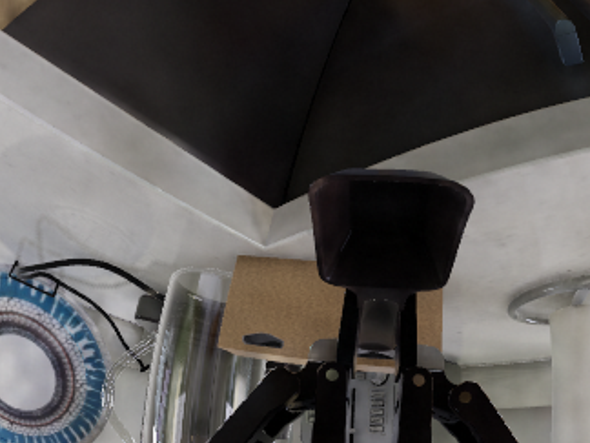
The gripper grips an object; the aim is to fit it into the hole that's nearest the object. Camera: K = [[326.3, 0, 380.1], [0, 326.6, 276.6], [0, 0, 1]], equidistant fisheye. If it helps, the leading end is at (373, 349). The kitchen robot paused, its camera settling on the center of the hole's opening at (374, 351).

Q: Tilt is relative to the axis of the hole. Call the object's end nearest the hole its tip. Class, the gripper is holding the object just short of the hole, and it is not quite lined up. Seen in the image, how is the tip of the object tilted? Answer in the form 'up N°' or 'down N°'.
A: down 7°

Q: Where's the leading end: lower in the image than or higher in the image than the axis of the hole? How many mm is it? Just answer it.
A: Higher, 0.2 mm

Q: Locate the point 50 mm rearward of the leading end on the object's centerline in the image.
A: (375, 320)

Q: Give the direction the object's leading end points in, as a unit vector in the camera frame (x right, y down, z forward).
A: [-0.04, 0.50, 0.87]

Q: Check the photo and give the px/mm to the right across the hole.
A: 1.5

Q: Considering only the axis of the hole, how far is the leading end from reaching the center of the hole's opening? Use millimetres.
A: Can't tell exactly from nearly end-on: probably 0 to 20 mm. A side view would help.

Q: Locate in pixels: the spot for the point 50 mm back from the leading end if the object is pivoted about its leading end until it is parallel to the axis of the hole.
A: (375, 333)

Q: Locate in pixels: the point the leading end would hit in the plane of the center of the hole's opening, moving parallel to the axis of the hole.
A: (373, 351)
